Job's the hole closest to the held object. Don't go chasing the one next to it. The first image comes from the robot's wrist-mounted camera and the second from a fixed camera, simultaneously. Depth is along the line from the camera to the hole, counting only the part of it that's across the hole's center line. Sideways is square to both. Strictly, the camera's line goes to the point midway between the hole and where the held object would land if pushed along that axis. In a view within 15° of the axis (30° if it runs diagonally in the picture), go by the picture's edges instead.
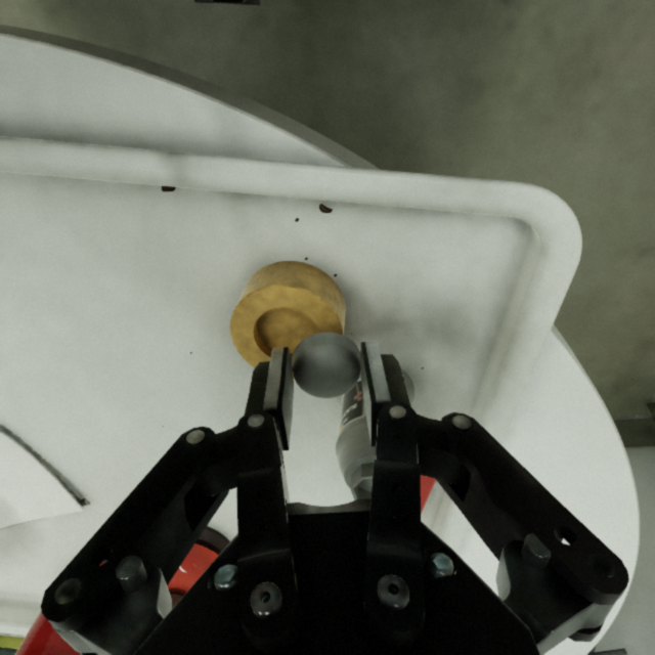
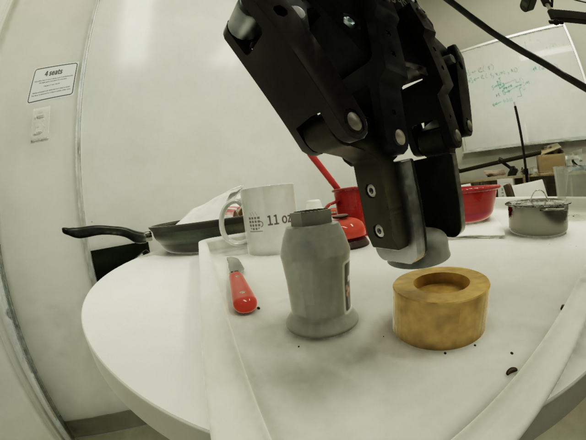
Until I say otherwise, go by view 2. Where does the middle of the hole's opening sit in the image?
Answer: (441,281)

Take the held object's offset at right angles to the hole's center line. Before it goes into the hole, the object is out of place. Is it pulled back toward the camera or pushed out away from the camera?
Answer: Pulled back

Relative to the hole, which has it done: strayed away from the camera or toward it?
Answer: toward

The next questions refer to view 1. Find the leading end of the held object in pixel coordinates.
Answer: (326,361)

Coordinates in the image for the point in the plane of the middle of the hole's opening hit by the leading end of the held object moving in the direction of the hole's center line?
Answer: (329,336)

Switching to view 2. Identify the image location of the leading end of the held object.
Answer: (418,256)

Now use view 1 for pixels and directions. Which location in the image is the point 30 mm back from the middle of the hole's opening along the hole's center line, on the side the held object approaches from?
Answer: (275,377)

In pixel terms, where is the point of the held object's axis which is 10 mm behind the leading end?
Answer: (327,376)

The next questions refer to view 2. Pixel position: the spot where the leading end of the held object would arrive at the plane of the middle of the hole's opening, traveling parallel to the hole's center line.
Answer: (419,294)

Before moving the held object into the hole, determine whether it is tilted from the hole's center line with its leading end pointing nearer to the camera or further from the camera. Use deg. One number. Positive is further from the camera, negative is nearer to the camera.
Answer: 5

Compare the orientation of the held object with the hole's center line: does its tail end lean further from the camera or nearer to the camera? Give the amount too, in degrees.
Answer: 5 deg nearer

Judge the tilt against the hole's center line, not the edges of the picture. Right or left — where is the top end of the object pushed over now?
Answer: It is pushed over to the left.

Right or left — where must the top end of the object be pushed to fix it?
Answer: It must be pushed to the right.

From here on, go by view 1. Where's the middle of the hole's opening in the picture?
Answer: (286,335)

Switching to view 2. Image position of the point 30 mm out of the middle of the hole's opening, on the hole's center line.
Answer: (441,224)

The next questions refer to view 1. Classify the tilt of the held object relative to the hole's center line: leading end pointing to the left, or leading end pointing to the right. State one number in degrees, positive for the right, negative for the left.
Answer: -6

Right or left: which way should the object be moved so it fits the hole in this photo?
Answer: left

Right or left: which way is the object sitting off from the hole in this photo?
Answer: right
